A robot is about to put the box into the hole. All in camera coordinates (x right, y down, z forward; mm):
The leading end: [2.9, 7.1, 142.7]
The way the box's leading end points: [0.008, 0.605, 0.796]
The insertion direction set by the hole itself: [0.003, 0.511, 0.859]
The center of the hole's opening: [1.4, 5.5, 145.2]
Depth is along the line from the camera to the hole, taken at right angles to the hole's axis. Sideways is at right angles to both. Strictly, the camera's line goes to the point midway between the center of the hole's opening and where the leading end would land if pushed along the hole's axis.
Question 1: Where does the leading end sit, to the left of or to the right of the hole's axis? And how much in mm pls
Right, 1.6 mm
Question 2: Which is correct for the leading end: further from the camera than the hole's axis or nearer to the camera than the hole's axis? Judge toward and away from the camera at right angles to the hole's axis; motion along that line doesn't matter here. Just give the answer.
Nearer
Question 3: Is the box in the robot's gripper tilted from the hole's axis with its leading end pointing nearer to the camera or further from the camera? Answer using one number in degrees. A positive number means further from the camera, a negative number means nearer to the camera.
-6.5
